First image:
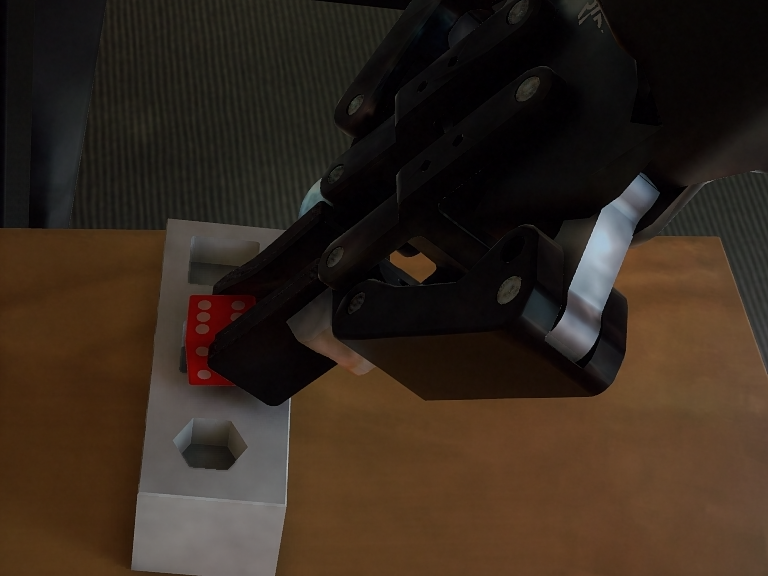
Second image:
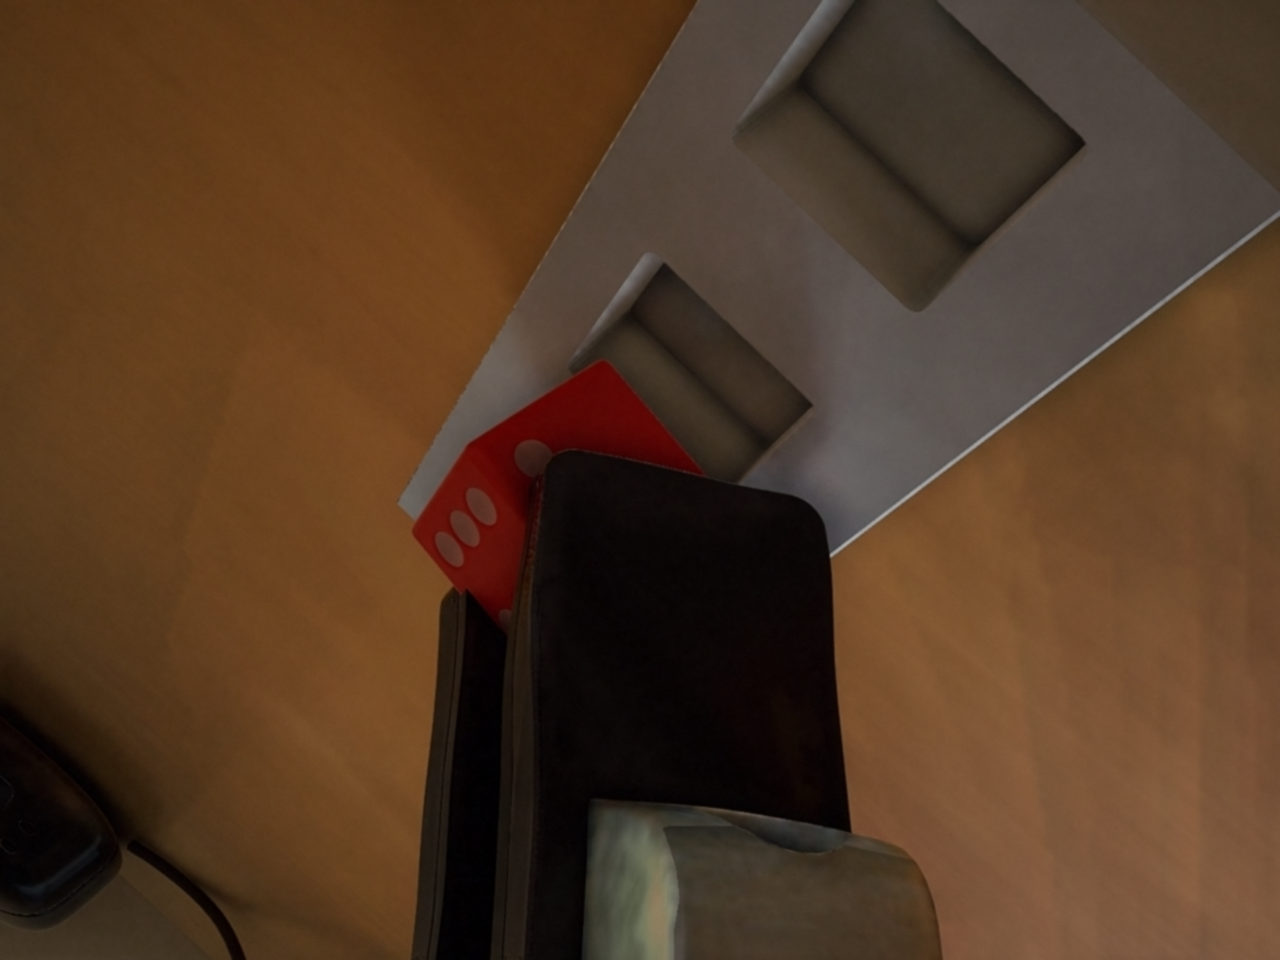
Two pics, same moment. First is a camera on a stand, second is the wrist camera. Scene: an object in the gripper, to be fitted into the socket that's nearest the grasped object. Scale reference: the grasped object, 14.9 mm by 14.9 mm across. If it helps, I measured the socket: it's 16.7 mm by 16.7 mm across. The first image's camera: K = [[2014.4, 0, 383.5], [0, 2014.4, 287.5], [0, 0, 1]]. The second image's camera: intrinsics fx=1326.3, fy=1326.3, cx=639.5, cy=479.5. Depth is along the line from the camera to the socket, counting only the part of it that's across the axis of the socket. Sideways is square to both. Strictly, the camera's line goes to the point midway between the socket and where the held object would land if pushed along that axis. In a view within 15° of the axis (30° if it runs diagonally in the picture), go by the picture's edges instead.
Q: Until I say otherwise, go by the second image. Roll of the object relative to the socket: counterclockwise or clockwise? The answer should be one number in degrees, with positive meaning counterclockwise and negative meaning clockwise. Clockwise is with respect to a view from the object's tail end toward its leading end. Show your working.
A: Across its leading end, its midline runs from (570, 400) to (691, 543)
Matched to the socket, that would run from (570, 400) to (691, 543)
So it's rolled about 0°
So: 0
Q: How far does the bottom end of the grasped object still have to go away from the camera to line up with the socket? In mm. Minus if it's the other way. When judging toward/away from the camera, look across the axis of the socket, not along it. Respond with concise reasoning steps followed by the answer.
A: The second image: leading end at (630, 471), socket at (683, 386)
The first image: leading end at (223, 363), socket at (217, 349)
Let g be the gap along the axis, d the offset away from the second image's camera, and s the offset downward in the second image
s ≈ 1.8 mm
In the second image it looks 7.7 mm out along the axis: 0.76 g + 0.66 d - 0.01 s = 7.7
In the first image it looks -3.0 mm out along the axis: 0.69 g - 0.73 d - 0.01 s = -3.0
Solving: g = 3.6 mm, d = 7.5 mm
So: -7.5
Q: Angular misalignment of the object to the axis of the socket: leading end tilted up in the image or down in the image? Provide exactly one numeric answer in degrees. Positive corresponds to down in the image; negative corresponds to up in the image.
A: 7
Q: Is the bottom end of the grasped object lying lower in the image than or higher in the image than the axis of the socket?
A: Lower
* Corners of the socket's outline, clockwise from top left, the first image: (183, 319), (255, 326), (252, 378), (178, 372)
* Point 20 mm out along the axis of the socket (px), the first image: (224, 288)
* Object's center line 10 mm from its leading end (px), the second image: (543, 534)
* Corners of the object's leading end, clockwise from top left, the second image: (606, 351), (735, 502), (651, 579), (537, 443)
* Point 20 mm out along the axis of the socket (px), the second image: (522, 544)
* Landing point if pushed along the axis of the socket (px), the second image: (655, 446)
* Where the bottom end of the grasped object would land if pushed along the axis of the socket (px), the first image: (222, 373)
